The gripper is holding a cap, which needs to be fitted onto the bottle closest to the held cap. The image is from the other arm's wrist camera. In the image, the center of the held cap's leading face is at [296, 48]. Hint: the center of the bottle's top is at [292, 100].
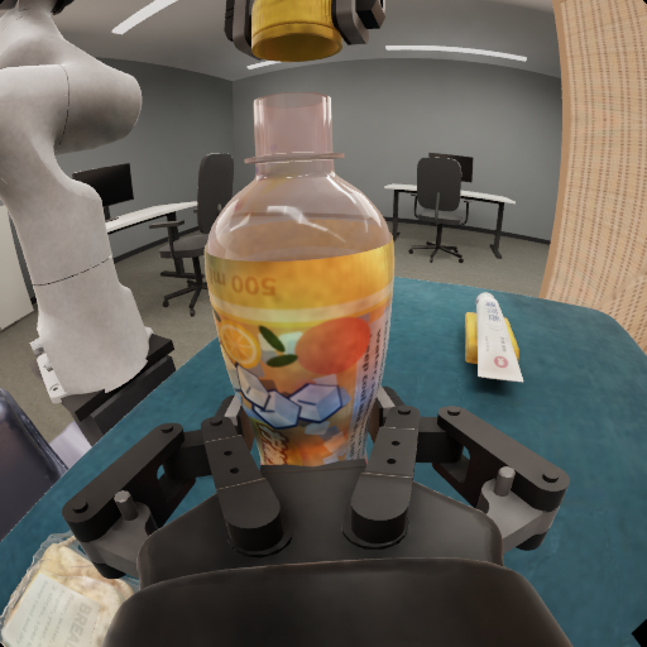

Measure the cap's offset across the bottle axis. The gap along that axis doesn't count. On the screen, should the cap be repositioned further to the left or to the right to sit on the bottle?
It should be repositioned further to the left.

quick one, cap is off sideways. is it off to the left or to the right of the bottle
to the right

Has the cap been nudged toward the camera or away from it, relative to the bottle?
Away from it
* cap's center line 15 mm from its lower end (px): [296, 14]
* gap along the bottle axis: 20.9 mm
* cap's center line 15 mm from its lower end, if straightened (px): [296, 14]
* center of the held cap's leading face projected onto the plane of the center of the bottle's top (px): [297, 102]
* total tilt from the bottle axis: 1°
